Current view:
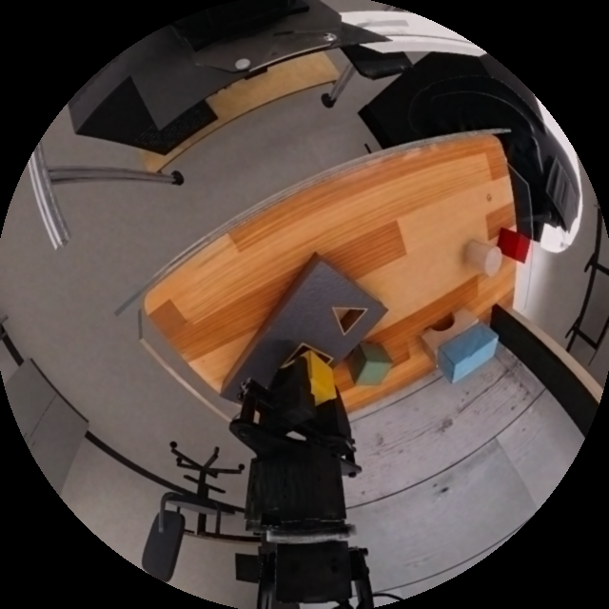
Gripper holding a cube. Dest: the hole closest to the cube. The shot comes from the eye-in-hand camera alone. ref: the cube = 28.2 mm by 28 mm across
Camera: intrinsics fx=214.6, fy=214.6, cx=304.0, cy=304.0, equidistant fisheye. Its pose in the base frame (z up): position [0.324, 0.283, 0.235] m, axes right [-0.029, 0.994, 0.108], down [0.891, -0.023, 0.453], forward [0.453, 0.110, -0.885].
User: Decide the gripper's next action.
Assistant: Tilt the cube's back end 5° right, pivoting on its leading end. Twist it 14° counterclockwise, as seen from its back end. Shift the cube 3.2 mm to the far side. Then guide it straight in.

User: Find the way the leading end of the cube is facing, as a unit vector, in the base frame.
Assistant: [-0.01, 0.08, -1.00]

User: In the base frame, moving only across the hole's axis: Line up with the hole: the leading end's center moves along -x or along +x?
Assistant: +x

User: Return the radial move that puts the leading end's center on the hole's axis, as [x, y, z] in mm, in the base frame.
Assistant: [3.1, 0.7, 0.0]

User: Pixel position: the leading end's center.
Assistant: (307, 367)

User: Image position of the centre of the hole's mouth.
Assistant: (306, 363)

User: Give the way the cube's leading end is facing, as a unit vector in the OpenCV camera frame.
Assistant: [-0.03, -0.46, 0.89]

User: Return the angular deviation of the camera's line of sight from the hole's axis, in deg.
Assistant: 43

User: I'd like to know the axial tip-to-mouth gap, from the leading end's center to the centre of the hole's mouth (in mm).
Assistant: 8.2

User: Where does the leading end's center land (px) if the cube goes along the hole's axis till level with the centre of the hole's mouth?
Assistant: (306, 360)
